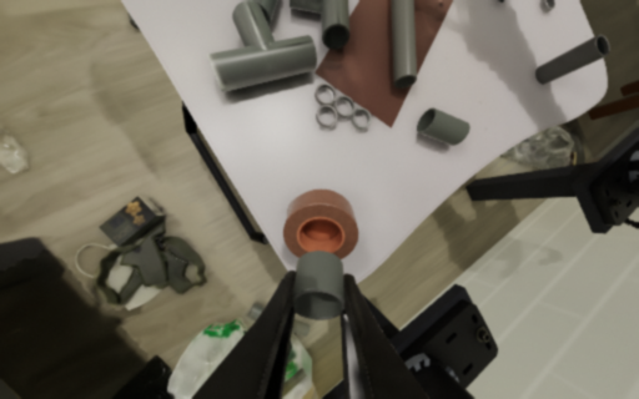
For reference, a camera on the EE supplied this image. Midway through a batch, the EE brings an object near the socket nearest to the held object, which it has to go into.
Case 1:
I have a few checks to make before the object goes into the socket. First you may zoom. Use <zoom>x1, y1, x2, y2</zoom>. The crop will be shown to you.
<zoom>220, 190, 380, 350</zoom>
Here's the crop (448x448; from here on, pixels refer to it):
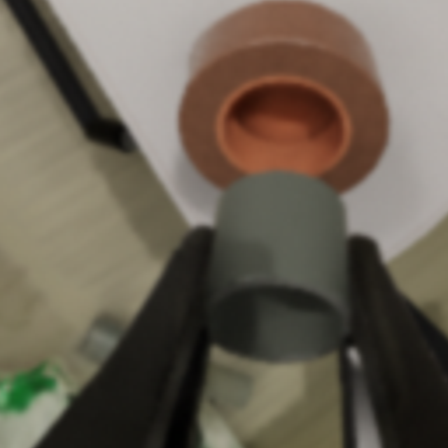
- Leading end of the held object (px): [281, 214]
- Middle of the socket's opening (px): [283, 132]
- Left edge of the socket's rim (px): [222, 129]
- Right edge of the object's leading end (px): [346, 217]
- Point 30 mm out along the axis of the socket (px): [279, 230]
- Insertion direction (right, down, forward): [0.03, -0.46, 0.89]
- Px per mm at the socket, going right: 4.1
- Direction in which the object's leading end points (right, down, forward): [0.04, -0.53, 0.85]
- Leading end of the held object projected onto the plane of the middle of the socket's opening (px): [284, 132]
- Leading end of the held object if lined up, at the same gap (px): [280, 214]
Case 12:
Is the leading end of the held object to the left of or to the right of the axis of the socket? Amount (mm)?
0 mm
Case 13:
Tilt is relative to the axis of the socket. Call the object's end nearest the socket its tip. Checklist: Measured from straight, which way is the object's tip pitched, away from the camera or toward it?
The tip is pitched 5° toward the camera.
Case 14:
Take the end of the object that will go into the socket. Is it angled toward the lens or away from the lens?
Toward the lens
